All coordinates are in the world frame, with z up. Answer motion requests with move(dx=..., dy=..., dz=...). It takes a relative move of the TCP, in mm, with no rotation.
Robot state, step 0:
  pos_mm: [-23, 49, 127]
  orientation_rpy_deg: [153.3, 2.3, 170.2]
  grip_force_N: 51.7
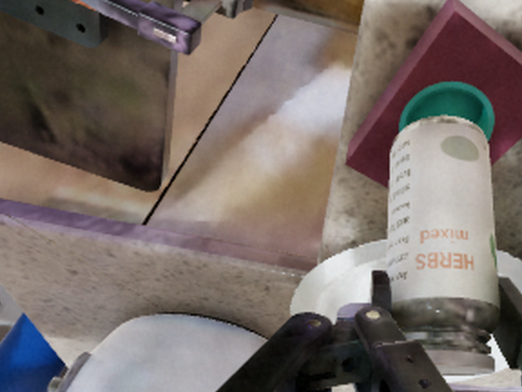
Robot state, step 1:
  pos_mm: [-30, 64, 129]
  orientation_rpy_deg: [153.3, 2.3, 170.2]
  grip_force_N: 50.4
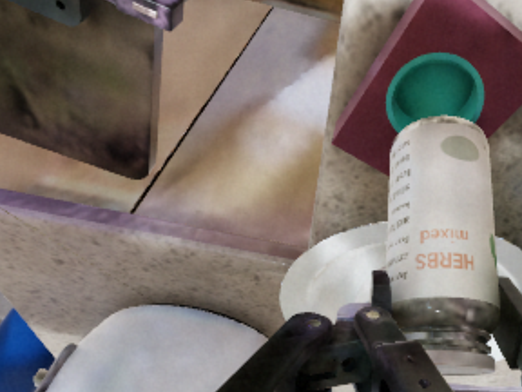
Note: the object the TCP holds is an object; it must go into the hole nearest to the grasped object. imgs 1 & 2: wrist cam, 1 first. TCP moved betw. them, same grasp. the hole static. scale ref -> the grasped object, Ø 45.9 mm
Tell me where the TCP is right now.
[-30, 64, 129]
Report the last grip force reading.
50.4 N
